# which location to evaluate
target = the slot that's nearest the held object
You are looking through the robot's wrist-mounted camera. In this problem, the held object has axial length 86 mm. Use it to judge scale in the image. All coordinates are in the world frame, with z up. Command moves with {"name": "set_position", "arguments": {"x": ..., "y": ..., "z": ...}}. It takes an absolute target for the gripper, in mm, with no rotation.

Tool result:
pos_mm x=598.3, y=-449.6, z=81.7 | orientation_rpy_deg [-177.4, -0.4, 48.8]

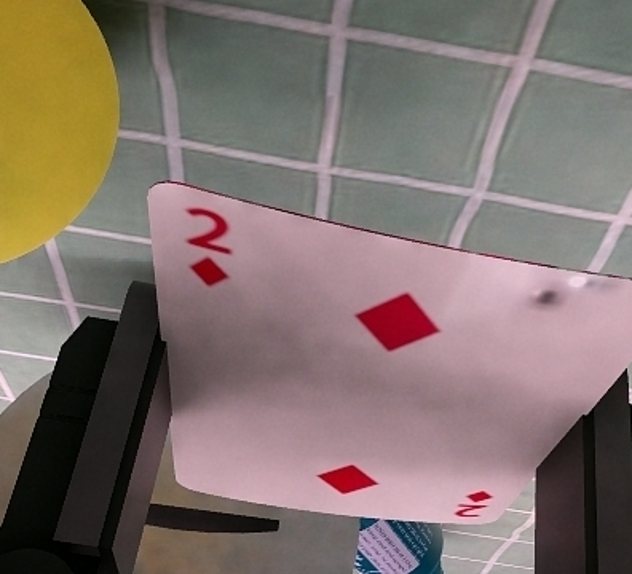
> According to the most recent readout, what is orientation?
[-177.4, -0.4, 48.8]
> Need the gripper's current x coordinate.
598.3
